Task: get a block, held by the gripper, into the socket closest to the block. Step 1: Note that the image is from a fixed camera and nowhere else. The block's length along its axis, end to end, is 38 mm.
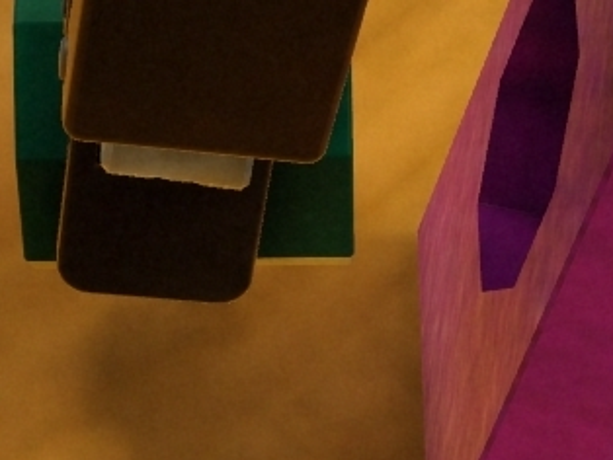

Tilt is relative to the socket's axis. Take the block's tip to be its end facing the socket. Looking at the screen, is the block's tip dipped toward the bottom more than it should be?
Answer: No

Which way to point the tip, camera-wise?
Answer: Away from the camera.

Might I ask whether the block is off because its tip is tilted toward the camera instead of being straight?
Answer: Yes

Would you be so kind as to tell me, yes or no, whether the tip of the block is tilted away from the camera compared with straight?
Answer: No

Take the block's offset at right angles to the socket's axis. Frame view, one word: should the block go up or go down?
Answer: up

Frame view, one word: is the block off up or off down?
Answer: down
